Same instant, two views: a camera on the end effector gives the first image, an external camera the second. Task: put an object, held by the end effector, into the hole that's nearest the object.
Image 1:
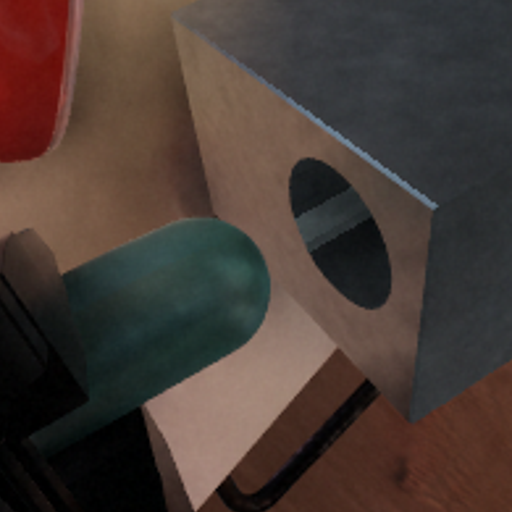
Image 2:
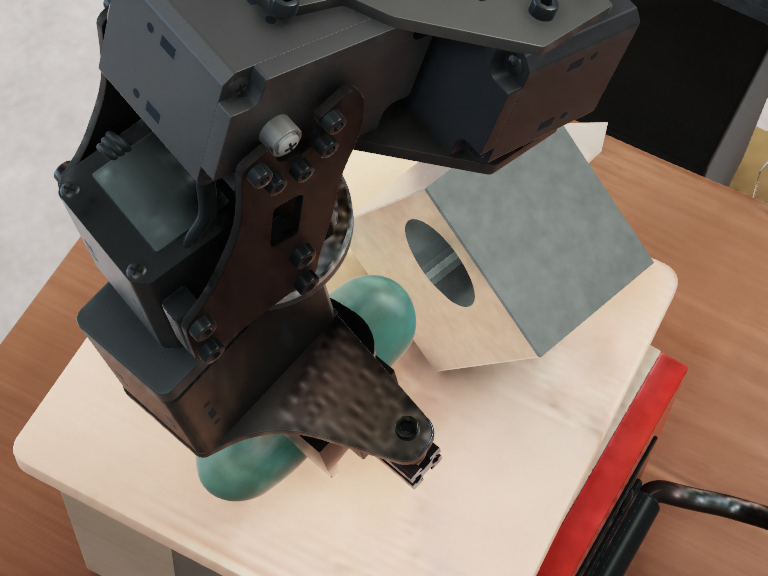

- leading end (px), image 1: (261, 253)
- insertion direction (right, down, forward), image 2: [0.74, -0.57, 0.36]
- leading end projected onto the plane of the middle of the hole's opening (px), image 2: (432, 263)
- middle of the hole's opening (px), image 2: (439, 263)
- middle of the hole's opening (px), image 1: (335, 235)
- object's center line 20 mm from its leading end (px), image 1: (153, 312)

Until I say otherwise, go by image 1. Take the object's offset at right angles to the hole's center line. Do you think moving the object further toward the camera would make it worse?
No
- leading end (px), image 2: (401, 287)
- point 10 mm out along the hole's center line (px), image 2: (412, 284)

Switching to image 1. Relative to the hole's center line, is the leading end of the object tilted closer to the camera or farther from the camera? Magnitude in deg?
13° closer

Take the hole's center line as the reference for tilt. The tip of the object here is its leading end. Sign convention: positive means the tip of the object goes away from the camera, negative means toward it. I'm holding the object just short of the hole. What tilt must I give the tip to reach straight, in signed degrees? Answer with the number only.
13
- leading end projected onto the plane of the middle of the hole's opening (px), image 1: (321, 220)
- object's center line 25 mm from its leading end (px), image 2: (339, 352)

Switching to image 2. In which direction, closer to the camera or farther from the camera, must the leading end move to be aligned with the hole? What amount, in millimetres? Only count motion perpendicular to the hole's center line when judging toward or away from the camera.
3.6 mm closer
